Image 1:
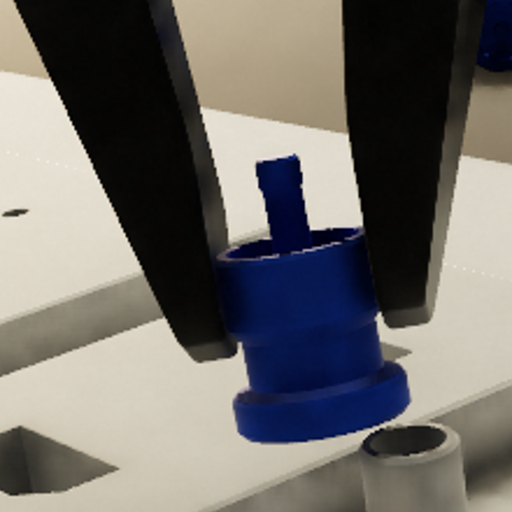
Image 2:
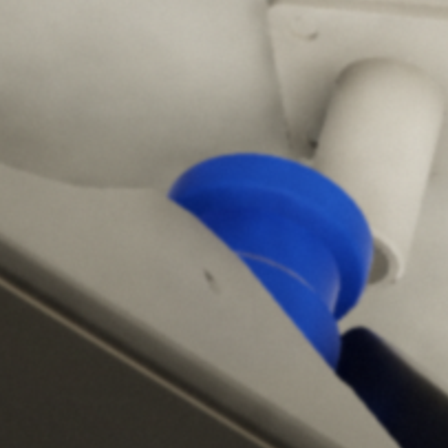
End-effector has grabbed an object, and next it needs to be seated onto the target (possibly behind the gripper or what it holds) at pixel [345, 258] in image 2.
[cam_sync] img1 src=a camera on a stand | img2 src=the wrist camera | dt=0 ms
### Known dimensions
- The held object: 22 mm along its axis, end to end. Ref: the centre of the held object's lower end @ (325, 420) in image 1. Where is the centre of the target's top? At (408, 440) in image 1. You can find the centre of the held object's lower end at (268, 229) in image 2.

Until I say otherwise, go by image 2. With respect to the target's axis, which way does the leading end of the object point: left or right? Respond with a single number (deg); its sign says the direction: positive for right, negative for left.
0

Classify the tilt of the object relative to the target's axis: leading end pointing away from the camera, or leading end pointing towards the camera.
Away

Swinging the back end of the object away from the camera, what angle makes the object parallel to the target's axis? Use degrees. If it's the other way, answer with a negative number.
9

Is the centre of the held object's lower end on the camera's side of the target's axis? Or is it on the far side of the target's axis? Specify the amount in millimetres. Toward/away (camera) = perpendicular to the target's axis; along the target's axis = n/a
Camera's side, 3.8 mm

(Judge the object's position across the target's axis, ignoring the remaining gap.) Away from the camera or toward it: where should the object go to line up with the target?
Away from it
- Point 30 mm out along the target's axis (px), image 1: (364, 83)
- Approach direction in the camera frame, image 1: [0.15, 0.93, 0.34]
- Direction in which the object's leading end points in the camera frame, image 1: [0.19, 0.96, 0.19]
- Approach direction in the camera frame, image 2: [0.26, -0.76, 0.59]
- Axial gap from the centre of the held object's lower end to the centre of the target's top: 2.1 mm
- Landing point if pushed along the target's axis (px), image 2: (276, 205)
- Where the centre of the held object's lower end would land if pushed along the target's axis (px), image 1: (328, 443)

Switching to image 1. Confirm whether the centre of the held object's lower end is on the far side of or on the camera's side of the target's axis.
Far side
